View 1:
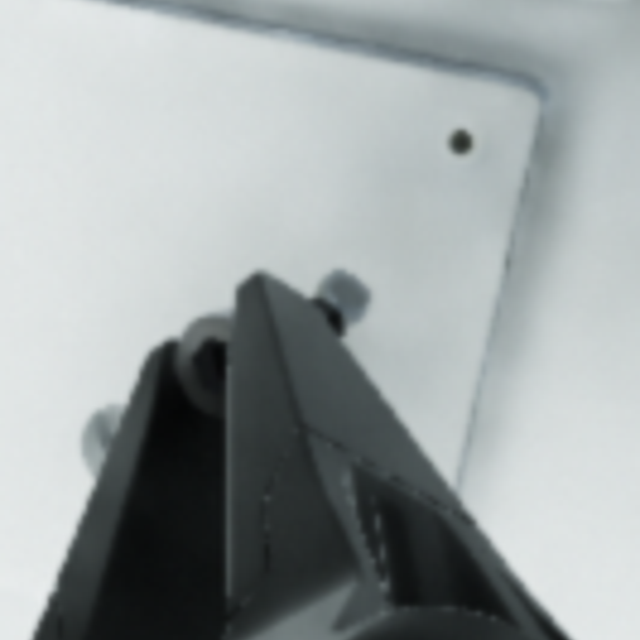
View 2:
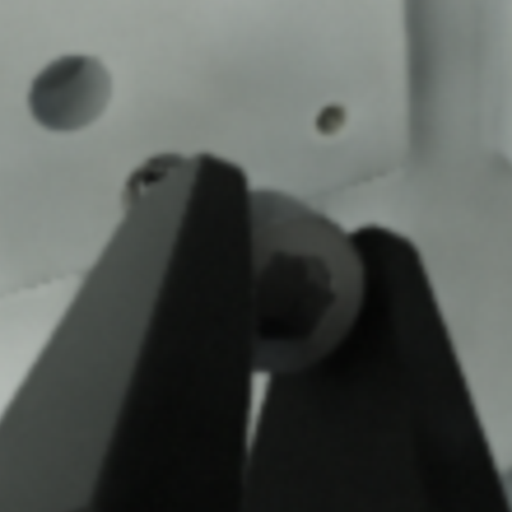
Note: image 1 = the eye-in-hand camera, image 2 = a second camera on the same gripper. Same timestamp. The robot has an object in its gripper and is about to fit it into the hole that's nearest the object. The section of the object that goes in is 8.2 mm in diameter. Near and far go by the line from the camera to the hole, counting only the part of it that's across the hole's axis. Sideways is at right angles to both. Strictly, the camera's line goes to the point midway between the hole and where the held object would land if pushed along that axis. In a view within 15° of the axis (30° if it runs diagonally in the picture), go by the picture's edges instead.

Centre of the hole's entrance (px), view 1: (342, 298)
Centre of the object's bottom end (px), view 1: (319, 325)
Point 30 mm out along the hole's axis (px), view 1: (297, 365)
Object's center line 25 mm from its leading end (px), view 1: (229, 361)
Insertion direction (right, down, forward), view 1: [0.33, -0.16, 0.93]
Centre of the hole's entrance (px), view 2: (72, 94)
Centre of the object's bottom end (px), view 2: (162, 194)
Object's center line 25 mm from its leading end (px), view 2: (275, 284)
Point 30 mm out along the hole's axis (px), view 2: (169, 255)
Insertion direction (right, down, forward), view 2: [-0.27, -0.47, 0.84]
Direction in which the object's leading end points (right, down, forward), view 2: [-0.28, -0.22, 0.94]
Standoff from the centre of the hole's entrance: 20.6 mm
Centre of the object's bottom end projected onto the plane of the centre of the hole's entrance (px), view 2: (97, 91)
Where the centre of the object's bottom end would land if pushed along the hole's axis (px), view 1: (348, 283)
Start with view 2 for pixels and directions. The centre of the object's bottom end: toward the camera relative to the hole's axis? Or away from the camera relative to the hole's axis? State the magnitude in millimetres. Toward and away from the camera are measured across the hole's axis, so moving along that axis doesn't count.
Away, 1.3 mm
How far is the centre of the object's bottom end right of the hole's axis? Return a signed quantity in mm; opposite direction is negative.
+2.4
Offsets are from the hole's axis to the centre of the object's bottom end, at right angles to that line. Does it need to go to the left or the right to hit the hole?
left
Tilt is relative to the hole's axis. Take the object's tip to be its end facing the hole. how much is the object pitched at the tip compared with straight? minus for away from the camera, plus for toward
-13°
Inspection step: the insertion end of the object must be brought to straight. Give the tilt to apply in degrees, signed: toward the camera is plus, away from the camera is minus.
13°
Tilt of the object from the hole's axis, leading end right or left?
Left
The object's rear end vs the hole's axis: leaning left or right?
Right
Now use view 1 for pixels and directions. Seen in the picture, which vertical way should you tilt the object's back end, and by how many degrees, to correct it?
Down, 6°
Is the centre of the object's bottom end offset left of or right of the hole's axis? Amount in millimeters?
Right, 0.9 mm
